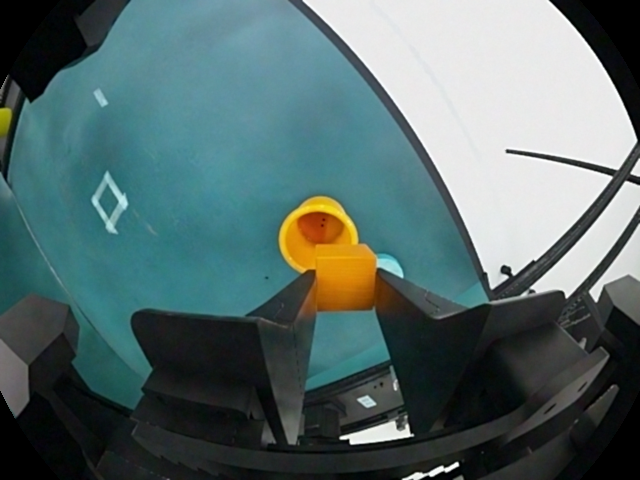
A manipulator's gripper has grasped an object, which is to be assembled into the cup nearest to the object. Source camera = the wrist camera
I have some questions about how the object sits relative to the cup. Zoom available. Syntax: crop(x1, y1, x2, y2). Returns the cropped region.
crop(240, 160, 420, 340)
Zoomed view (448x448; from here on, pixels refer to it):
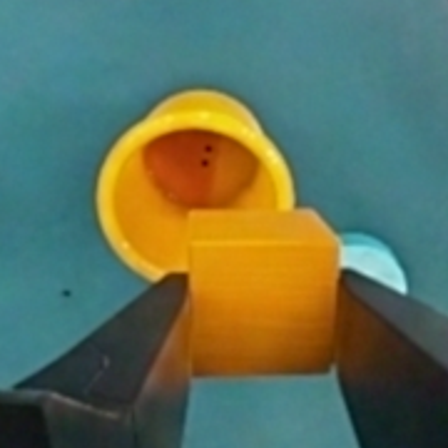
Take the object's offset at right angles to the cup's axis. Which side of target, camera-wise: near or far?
Near.
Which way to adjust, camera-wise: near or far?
Far.
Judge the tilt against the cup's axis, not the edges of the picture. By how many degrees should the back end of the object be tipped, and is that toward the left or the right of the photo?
3°, toward the left.
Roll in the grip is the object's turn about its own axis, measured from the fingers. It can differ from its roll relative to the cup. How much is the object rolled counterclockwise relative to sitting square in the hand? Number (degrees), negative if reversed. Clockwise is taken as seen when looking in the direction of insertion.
-1
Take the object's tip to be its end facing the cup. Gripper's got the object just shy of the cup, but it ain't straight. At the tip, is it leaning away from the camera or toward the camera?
Away
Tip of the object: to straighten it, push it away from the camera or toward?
Toward
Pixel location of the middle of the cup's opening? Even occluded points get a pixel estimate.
[194, 207]
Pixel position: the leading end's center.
[250, 268]
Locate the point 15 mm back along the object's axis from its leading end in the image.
[258, 293]
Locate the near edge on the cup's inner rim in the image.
[195, 126]
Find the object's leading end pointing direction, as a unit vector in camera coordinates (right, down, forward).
[-0.01, -0.19, 0.98]
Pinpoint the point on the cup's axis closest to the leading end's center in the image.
[181, 312]
